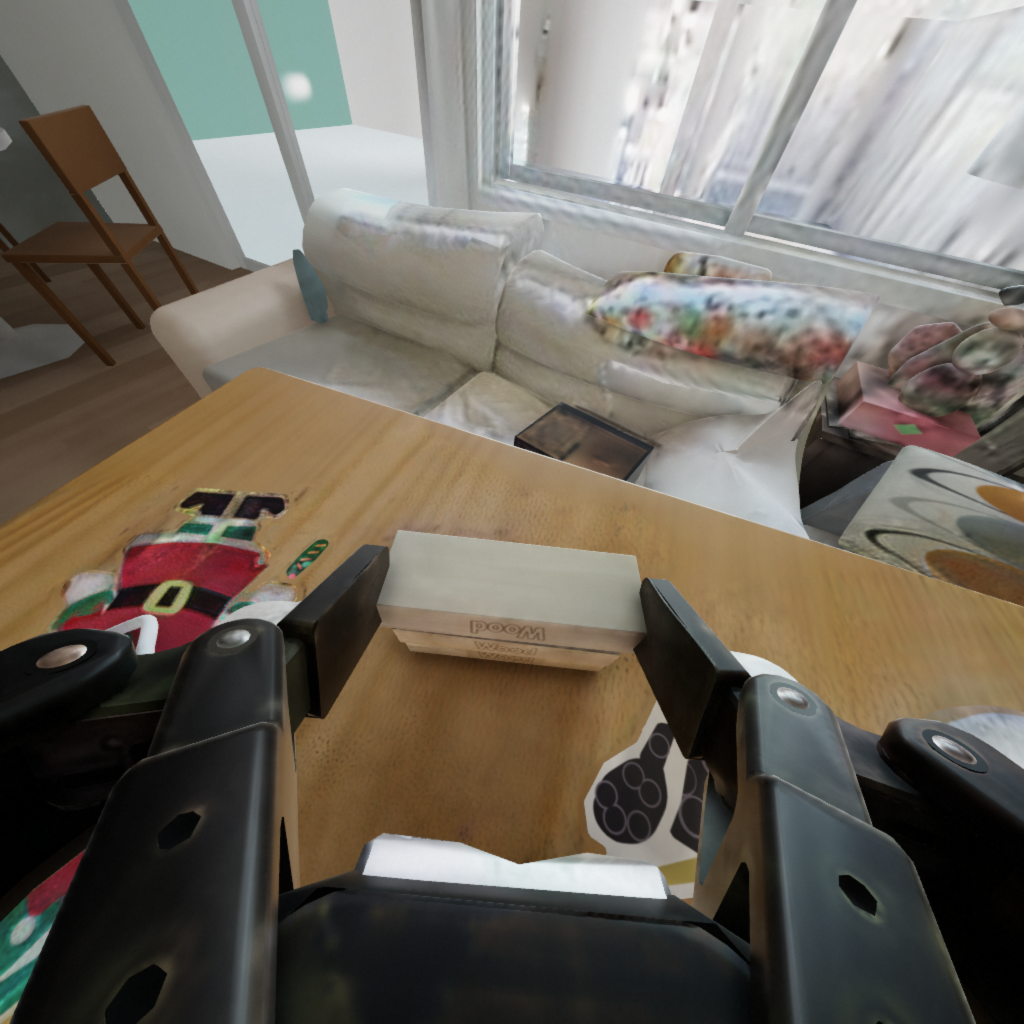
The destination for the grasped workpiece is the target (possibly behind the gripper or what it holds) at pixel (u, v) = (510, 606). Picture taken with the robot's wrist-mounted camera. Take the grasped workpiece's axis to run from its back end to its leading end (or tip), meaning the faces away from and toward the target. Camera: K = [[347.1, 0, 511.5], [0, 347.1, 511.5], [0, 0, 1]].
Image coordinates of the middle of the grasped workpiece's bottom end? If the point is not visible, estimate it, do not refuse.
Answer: (510, 601)
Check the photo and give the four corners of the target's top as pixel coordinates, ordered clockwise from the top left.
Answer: (410, 561), (615, 585), (622, 656), (390, 629)
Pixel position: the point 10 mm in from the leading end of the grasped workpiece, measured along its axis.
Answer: (513, 585)
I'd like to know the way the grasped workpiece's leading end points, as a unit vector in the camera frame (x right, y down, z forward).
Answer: [-0.08, 0.66, 0.75]
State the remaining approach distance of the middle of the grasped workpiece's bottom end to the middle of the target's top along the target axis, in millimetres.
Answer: 10.0 mm
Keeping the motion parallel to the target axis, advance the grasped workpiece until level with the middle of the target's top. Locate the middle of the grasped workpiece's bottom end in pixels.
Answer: (508, 612)
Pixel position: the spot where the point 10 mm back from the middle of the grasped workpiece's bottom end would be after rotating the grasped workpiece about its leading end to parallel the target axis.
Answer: (512, 588)
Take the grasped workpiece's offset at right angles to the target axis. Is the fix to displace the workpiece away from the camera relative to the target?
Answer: Yes
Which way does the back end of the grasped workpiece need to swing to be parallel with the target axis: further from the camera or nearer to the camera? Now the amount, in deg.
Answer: 4.8° nearer
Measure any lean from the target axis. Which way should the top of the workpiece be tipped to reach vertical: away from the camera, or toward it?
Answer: toward
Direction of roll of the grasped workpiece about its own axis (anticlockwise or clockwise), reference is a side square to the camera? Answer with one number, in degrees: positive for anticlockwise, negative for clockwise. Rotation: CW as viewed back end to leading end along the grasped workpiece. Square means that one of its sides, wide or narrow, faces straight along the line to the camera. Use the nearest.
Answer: 4.1
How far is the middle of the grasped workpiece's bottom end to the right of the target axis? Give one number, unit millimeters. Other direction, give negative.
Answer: -0.2
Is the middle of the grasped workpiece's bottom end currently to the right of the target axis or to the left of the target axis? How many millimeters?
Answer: 0.2 mm left
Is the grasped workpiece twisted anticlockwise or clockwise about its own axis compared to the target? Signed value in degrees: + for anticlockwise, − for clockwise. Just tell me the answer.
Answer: 0.6
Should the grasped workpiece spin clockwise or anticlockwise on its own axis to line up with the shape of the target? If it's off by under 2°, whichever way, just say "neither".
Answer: neither
